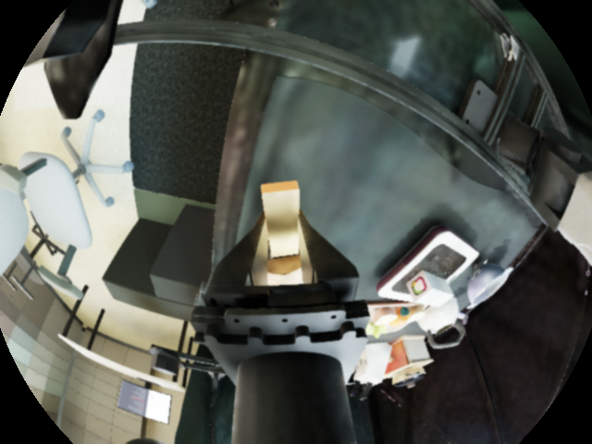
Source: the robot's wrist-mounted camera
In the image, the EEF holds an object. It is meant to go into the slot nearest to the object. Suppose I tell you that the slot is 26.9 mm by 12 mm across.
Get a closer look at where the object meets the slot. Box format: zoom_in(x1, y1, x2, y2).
zoom_in(220, 170, 340, 290)
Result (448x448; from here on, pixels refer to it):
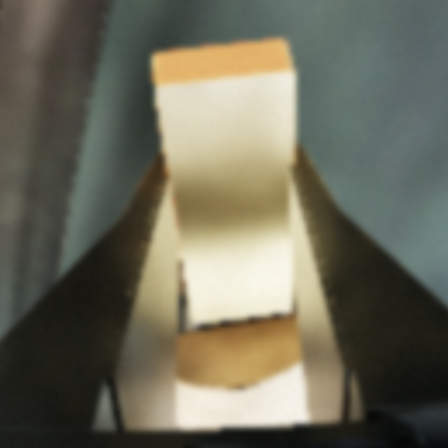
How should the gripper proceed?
Tilt the object's back end 8 deg left and 12 deg to the far side, pivoting on its leading end. Turn it 5 deg clockwise, as seen from its back end. Shift the object 1 mm left and 4 mm to the far side. Then guide it straight in.
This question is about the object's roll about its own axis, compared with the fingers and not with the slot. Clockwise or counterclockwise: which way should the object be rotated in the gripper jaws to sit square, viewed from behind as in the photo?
Clockwise
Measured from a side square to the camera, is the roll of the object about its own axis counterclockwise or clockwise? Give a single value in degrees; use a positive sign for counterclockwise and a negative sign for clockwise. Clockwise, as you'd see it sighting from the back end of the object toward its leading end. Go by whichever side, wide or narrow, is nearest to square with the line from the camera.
3
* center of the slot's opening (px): (236, 304)
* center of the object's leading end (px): (240, 302)
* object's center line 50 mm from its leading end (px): (229, 160)
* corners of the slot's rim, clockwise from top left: (186, 296), (287, 279), (290, 313), (184, 330)
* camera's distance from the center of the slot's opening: 20.4 cm
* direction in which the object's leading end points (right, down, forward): [0.00, 0.66, 0.75]
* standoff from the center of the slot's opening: 4 mm
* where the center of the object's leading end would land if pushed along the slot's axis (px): (244, 314)
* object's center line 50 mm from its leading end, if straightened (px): (187, 138)
